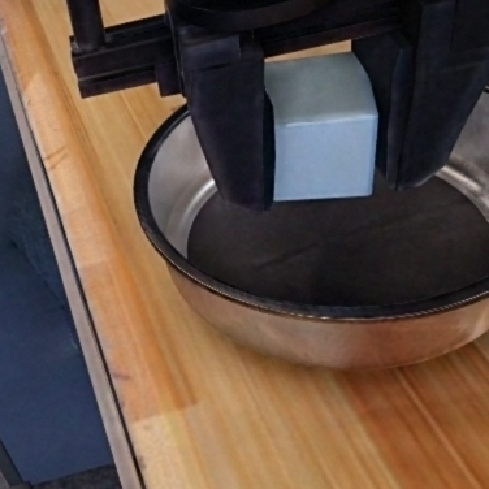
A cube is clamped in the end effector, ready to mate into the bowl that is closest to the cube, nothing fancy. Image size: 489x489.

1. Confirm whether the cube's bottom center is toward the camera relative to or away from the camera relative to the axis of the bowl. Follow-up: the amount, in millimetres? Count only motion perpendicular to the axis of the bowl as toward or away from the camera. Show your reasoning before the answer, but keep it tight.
Bottom at [309, 165], bowl at [329, 163]
Gap along the axis ≈ 1.2 mm
Pushed straight in, it lands at [309, 169]
Its miss has a component of 5.3 px toward the camera
Scale that way ≈ 2.7 px/mm
Offset = 5.3 / 2.7 = 2.0 mm
Answer: toward, 2.0 mm
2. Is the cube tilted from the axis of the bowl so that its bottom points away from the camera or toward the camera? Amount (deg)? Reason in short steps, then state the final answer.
If it were straight, the cube would be seen about 49° from end-on
It's seen about 48° from end-on
Its tail end leans 49 - 48 = 1° toward the camera, so its bottom points away from the camera
Answer: away, 1°
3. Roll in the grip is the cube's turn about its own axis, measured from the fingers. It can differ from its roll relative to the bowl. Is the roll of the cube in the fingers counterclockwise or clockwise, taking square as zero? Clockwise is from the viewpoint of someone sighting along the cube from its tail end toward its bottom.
clockwise
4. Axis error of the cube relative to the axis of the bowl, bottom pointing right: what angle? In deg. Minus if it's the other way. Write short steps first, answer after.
Bottom at [309, 165]
20 mm back along its center line: [310, 98]
If it were straight, that would be at [308, 97]
The difference has a component of 1.4 px right
At about 4.92 px/mm, that's 1.4 / 4.92 = 0.3 mm
Its tail end leans asin(0.3 / 20) = 1° that way, so its bottom points left
Answer: -1
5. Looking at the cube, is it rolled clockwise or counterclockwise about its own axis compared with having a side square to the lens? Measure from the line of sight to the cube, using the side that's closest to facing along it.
counterclockwise
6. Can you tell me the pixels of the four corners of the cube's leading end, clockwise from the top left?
[255, 137], [357, 128], [372, 197], [259, 203]
